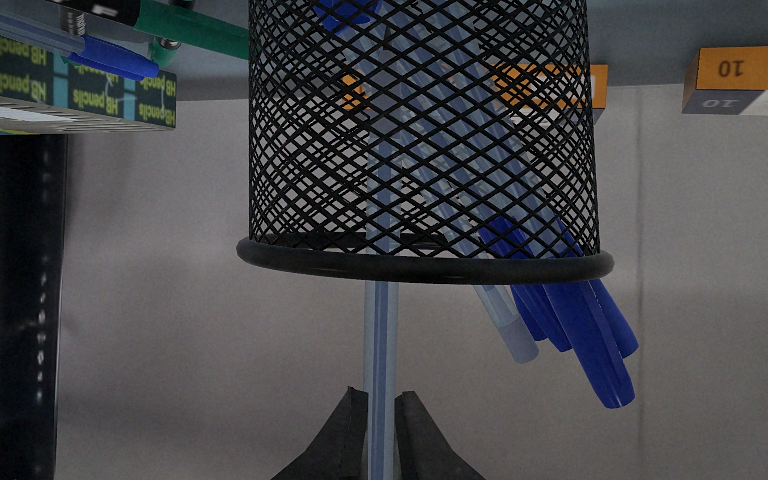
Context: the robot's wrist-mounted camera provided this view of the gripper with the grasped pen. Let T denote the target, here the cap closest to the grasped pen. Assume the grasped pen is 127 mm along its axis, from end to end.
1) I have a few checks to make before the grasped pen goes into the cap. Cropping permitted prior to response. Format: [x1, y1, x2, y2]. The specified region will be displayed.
[280, 0, 480, 200]
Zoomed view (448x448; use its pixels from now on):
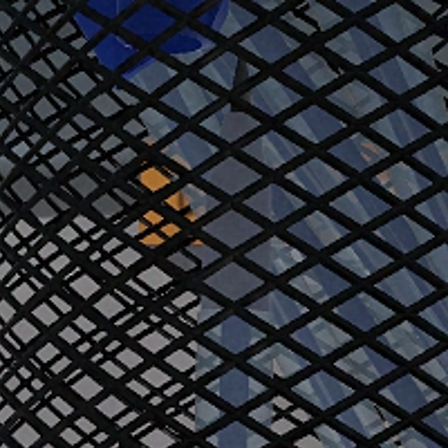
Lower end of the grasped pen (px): (242, 52)
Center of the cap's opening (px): (164, 42)
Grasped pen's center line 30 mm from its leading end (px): (234, 365)
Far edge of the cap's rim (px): (164, 53)
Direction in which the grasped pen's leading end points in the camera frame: [0.03, -1.00, -0.06]
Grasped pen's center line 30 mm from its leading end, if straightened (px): (231, 365)
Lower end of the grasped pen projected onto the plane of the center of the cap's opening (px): (242, 39)
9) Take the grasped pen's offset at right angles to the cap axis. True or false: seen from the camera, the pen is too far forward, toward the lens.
True
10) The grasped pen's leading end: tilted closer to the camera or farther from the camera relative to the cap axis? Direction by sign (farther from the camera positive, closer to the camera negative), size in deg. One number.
0
